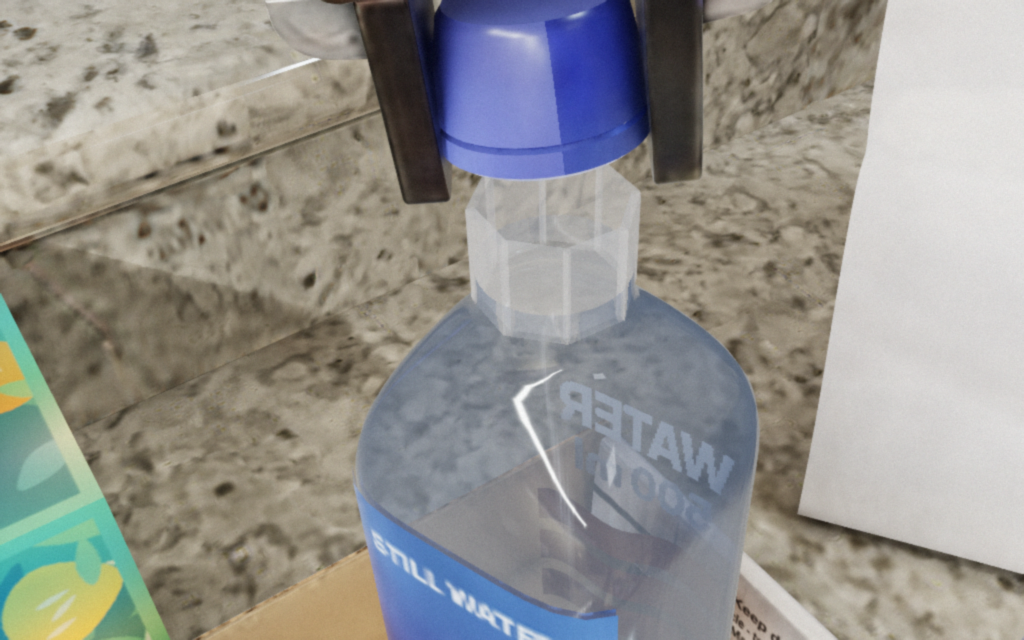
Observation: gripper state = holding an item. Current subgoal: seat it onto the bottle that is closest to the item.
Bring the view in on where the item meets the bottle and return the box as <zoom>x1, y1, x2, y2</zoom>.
<zoom>310, 0, 660, 350</zoom>
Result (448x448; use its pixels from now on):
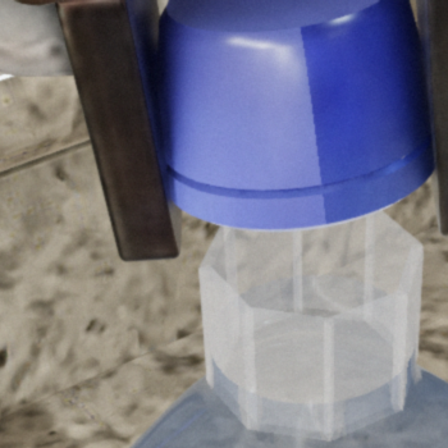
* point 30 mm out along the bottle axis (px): [310, 14]
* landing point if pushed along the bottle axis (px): [302, 221]
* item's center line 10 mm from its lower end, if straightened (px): [301, 97]
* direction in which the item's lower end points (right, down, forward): [0.12, 0.83, 0.55]
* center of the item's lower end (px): [301, 174]
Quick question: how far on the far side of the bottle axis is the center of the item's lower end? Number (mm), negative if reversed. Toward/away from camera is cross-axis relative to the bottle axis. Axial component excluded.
7
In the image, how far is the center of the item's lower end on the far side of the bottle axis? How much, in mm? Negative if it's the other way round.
7
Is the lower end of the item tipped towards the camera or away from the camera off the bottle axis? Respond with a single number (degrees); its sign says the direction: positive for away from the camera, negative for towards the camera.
-8
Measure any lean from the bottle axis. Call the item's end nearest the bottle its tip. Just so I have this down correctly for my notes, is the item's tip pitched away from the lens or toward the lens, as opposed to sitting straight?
Toward
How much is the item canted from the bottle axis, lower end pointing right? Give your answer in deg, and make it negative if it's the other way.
6
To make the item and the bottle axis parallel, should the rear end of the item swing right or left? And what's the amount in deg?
6° right
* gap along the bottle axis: 7 mm
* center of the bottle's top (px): [311, 257]
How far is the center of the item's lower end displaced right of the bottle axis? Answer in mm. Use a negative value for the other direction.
-1
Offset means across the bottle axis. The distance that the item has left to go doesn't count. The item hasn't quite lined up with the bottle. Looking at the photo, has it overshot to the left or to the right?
It has overshot to the left.
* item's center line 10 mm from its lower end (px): [292, 93]
